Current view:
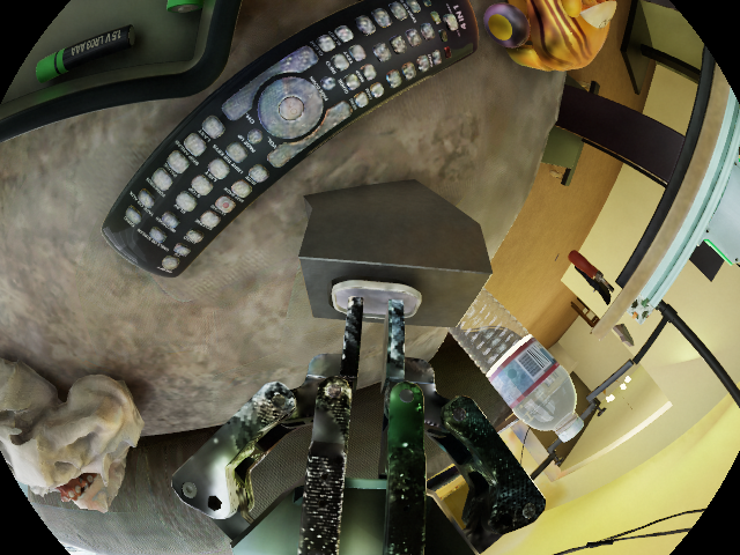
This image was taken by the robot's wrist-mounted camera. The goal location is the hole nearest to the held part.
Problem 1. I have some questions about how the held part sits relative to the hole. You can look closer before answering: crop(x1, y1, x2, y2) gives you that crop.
crop(260, 180, 460, 380)
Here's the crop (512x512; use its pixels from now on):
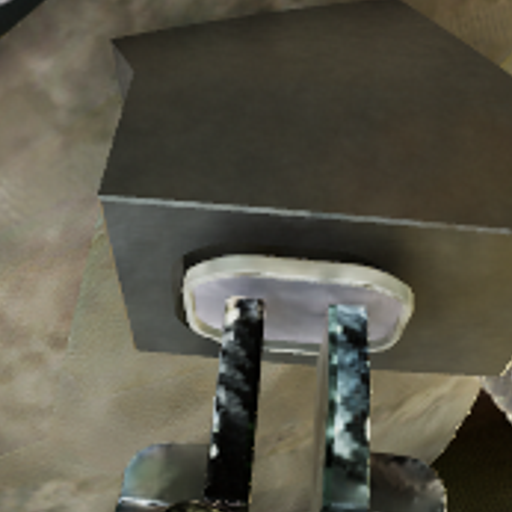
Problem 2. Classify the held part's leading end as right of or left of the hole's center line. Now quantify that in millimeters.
right, 2.9 mm
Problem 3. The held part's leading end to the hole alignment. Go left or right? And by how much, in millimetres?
left, 2.9 mm
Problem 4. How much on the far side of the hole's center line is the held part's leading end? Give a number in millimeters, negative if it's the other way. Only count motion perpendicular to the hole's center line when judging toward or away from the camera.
-5.9
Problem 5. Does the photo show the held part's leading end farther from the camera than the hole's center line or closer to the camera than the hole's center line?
closer
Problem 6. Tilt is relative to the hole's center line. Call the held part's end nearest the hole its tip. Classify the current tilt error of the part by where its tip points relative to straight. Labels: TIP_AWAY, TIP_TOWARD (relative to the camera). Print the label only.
TIP_TOWARD
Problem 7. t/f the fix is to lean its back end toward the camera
true
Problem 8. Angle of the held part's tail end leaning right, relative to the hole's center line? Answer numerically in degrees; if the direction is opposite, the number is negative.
-1
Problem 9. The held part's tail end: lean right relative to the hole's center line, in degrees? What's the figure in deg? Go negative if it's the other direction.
-1
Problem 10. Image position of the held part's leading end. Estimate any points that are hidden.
x=296, y=302
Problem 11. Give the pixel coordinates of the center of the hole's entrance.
x=281, y=303
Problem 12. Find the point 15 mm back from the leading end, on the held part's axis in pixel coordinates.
x=290, y=380
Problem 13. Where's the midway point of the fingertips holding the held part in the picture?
x=293, y=336
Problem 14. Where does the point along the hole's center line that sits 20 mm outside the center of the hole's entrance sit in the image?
x=274, y=398
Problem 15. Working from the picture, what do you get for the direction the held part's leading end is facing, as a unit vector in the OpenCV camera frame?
[0.08, -0.88, 0.47]
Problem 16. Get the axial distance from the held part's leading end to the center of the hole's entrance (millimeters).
3.2 mm
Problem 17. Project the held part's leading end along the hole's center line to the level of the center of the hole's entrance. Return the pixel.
x=297, y=287
